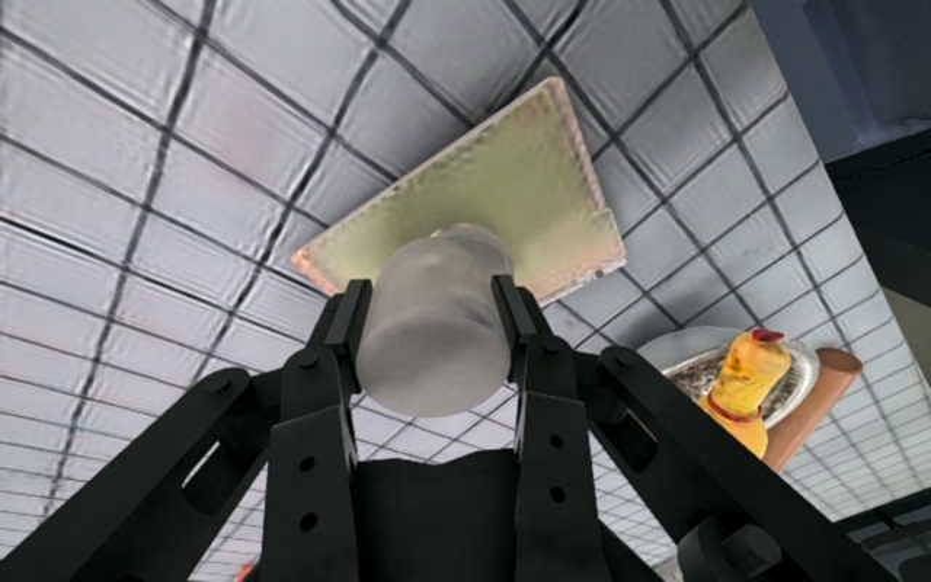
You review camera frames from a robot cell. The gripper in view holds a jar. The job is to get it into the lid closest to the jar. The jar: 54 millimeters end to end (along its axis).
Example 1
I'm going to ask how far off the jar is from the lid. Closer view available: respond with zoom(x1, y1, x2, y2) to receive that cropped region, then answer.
zoom(290, 150, 550, 410)
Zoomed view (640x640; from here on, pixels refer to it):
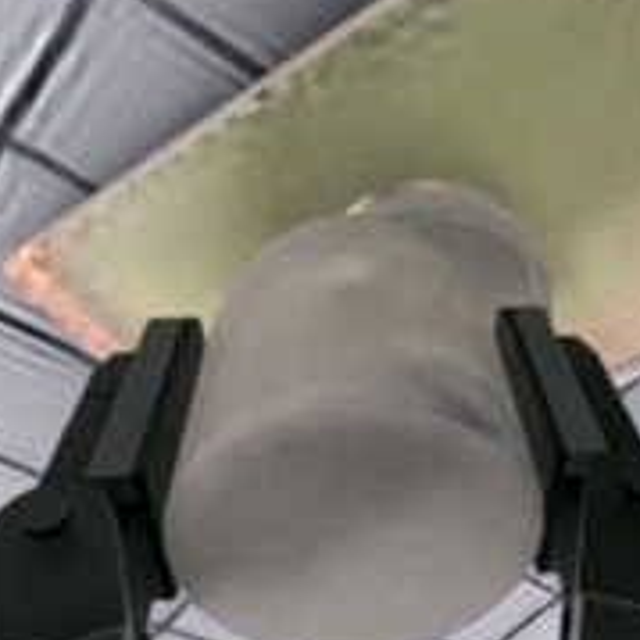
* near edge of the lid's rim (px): (424, 219)
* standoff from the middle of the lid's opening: 2.3 mm
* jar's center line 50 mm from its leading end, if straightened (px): (359, 530)
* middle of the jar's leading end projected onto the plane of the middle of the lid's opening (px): (351, 313)
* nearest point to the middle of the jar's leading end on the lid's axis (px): (433, 328)

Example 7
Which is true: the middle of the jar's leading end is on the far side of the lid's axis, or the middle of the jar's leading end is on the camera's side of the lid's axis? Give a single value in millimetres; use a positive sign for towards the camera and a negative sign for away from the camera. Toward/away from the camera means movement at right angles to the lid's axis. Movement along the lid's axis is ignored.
4.0

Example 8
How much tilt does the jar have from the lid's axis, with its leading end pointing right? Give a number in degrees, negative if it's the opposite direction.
0
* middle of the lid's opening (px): (432, 322)
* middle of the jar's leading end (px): (352, 320)
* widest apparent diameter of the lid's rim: 225 px
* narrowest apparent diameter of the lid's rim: 188 px
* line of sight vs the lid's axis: 33°
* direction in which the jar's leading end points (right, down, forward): [-0.10, -0.56, 0.82]
